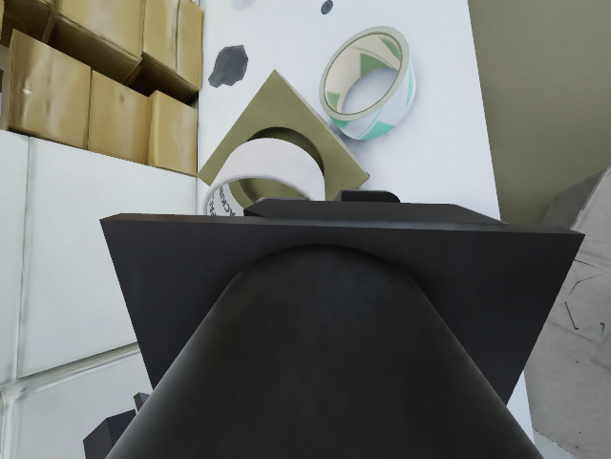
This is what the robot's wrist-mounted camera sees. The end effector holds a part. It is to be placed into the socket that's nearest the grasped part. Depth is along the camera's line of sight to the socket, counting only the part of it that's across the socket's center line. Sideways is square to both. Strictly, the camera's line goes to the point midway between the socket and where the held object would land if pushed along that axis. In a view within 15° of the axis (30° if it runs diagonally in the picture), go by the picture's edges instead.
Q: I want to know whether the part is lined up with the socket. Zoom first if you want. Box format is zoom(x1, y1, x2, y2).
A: zoom(190, 80, 370, 260)
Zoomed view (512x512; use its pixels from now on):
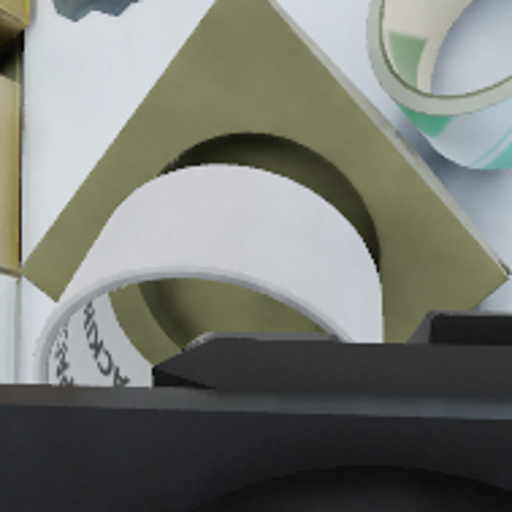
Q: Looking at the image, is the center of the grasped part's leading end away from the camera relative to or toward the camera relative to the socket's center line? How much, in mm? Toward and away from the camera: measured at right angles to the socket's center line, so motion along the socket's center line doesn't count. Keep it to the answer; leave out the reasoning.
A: 0.7 mm away
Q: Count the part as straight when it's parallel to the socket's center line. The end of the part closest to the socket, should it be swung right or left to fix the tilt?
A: It should be swung right.
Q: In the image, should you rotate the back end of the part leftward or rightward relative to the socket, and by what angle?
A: Leftward, 7°
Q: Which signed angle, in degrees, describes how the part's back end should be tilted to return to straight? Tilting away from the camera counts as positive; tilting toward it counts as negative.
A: -12°
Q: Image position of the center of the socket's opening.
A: (256, 269)
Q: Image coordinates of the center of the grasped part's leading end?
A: (239, 306)
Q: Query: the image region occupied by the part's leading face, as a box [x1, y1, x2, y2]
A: [95, 164, 380, 409]
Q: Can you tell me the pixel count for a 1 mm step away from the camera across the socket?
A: 2.8
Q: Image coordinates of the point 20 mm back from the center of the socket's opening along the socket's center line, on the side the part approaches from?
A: (247, 288)
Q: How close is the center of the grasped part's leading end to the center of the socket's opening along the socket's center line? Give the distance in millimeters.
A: Hard to tell at this size: roughly 27 to 50 mm. A closer look would help.
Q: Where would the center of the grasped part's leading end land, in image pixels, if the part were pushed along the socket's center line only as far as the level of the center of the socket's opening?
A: (256, 271)
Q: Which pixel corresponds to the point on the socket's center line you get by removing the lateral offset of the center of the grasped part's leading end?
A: (239, 304)
